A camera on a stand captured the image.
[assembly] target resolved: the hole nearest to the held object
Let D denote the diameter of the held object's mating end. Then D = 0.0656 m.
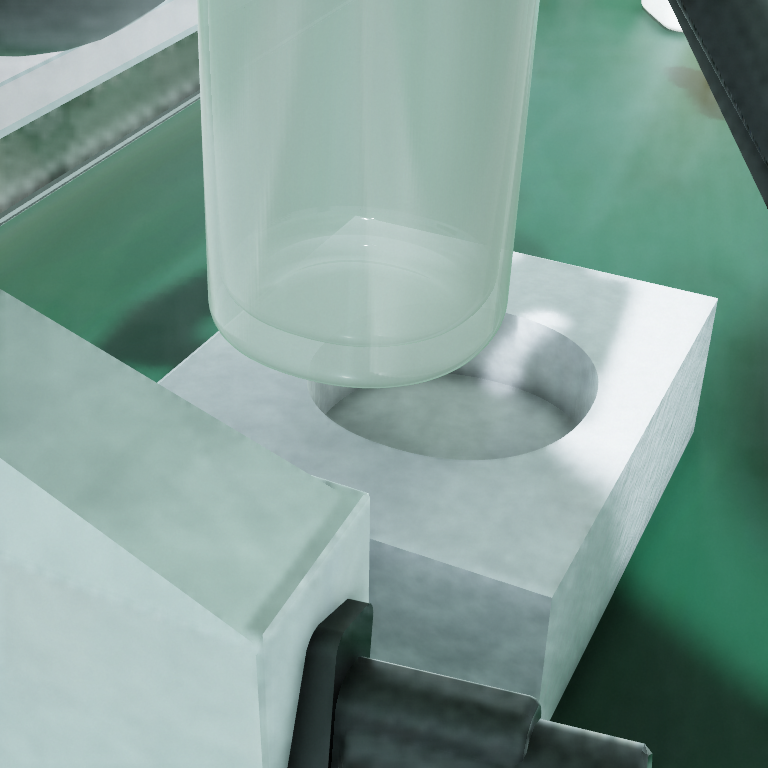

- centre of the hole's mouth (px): [452, 374]
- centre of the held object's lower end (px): [358, 313]
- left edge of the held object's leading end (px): [215, 306]
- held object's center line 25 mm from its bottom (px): [361, 214]
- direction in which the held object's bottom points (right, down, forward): [-0.04, 0.84, 0.55]
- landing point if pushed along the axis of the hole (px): [357, 368]
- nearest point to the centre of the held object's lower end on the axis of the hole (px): [456, 319]
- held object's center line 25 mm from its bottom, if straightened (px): [360, 213]
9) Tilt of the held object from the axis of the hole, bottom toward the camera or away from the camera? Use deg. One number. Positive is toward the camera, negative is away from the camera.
-1
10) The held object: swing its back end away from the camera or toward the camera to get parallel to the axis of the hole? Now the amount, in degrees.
1° away
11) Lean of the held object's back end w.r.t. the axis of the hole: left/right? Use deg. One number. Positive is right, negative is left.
+1
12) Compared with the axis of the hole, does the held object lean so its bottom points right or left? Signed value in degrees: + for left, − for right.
+1
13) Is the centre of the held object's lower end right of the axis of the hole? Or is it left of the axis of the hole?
left
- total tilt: 1°
